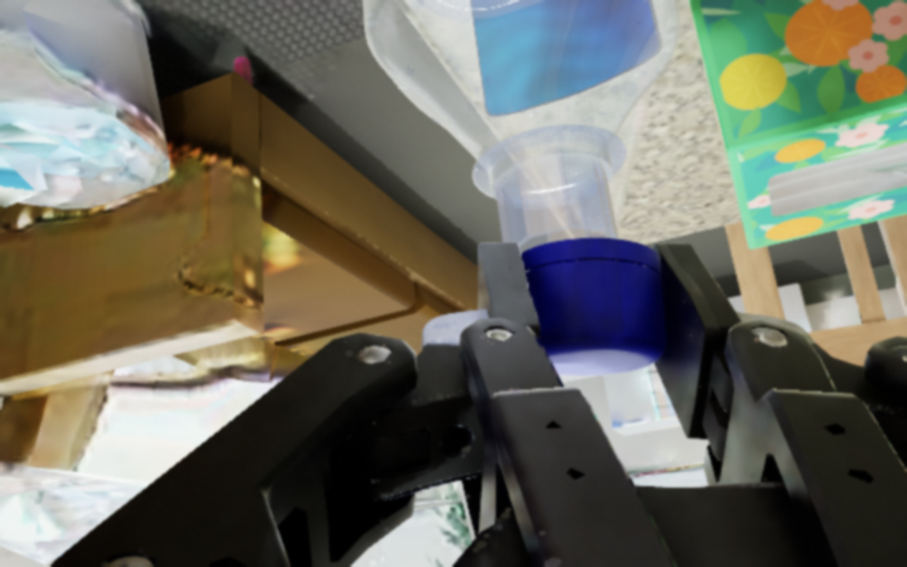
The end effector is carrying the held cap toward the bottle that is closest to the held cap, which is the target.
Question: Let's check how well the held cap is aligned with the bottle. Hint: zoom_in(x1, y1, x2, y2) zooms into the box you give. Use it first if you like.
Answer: zoom_in(450, 150, 750, 450)
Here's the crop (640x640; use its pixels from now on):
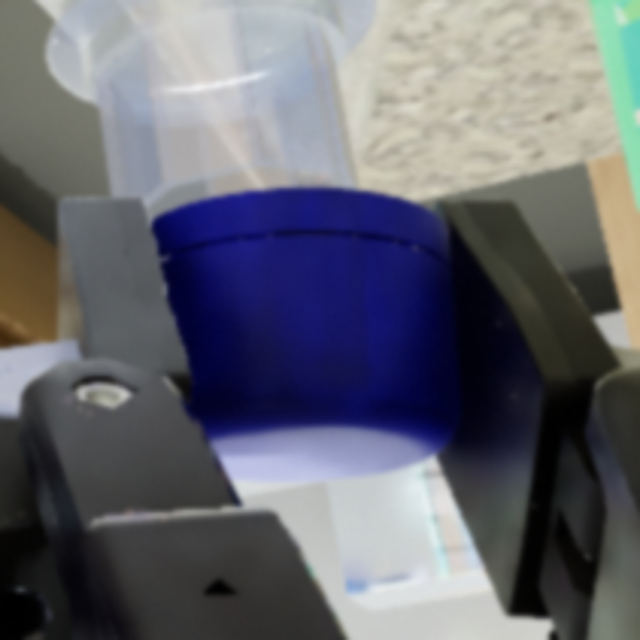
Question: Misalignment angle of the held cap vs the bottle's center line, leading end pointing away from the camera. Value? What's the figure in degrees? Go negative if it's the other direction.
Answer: -1
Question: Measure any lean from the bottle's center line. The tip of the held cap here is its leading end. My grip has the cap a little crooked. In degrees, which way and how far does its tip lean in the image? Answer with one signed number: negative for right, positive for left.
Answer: -7°
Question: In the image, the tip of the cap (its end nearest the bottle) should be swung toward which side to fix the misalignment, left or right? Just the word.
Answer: left
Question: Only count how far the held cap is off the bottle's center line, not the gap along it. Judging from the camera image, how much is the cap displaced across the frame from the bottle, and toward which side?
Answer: 4 mm toward the right
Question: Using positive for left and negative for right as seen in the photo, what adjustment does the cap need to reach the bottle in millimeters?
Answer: +4 mm
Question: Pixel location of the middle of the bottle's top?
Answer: (239, 211)
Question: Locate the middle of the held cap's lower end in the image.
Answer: (287, 241)
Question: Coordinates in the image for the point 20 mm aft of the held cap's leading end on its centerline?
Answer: (296, 451)
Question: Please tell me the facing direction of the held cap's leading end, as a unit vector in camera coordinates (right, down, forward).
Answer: [0.01, -0.95, 0.30]
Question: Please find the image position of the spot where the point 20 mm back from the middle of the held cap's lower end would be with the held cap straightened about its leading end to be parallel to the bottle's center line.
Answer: (324, 447)
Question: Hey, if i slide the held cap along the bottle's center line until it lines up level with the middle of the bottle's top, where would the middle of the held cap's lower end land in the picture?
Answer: (279, 196)
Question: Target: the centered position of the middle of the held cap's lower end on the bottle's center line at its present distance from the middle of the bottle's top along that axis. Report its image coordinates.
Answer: (246, 256)
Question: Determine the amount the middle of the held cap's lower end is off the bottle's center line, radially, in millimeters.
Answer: 5 mm
